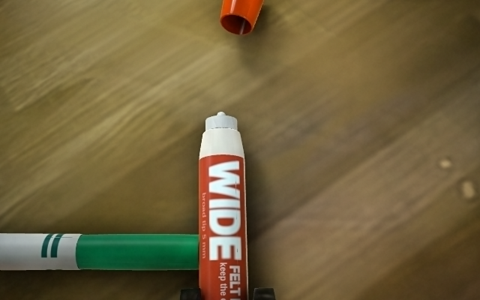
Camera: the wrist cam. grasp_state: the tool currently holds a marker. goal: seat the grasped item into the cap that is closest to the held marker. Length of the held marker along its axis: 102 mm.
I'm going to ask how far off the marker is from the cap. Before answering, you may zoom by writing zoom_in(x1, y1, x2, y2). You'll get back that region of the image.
zoom_in(120, 0, 360, 240)
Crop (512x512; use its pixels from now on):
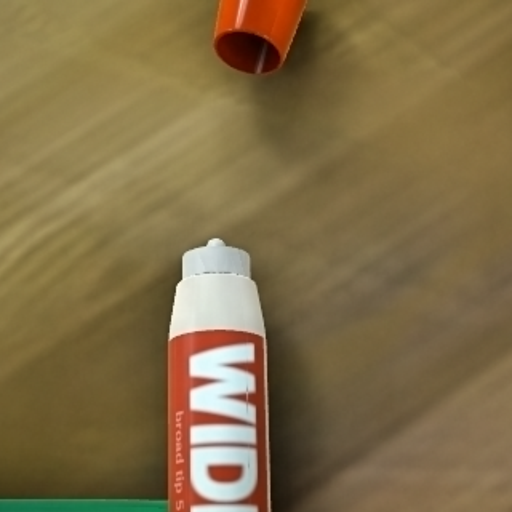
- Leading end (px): (215,239)
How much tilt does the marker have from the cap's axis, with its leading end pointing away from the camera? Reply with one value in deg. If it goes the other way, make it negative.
-4
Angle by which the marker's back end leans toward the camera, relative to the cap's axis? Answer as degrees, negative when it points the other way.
-4
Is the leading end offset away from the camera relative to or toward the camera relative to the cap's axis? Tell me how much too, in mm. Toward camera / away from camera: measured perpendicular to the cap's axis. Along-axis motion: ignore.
3 mm away
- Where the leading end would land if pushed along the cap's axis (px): (262,65)
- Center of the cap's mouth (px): (248,53)
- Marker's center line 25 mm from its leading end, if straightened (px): (183,359)
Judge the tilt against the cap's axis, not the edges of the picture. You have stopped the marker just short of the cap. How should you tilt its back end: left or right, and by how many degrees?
Left, 15°
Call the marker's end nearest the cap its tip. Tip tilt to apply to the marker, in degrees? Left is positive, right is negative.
-15°
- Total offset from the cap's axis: 4 mm
